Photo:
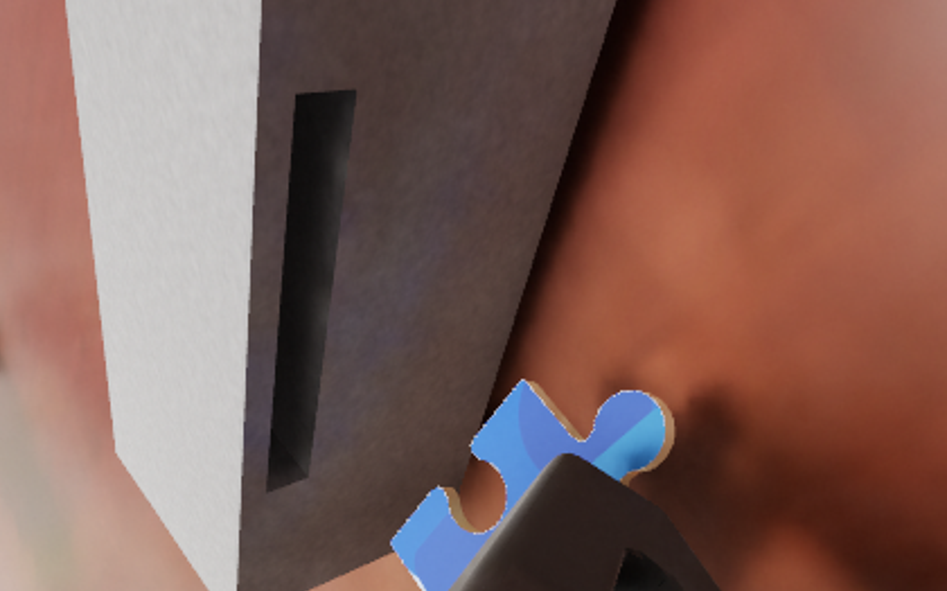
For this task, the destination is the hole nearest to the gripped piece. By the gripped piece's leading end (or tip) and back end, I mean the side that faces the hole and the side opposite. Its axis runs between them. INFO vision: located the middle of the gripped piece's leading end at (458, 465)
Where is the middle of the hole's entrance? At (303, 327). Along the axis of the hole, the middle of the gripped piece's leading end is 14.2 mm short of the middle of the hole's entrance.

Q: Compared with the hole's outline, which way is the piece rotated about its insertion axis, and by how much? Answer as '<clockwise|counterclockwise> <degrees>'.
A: clockwise 27
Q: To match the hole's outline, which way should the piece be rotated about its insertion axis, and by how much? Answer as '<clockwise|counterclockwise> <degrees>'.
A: counterclockwise 27
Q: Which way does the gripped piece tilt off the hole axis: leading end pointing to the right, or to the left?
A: right
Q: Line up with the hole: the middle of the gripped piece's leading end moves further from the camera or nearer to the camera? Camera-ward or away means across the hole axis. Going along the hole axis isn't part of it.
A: nearer
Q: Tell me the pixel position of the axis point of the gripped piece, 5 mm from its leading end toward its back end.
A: (480, 493)
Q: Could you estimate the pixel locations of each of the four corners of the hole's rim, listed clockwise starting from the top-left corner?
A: (295, 94), (357, 88), (308, 477), (265, 493)
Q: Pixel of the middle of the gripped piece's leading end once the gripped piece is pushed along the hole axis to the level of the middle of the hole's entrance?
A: (395, 392)
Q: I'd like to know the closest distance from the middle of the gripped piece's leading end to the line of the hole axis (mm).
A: 21.4 mm
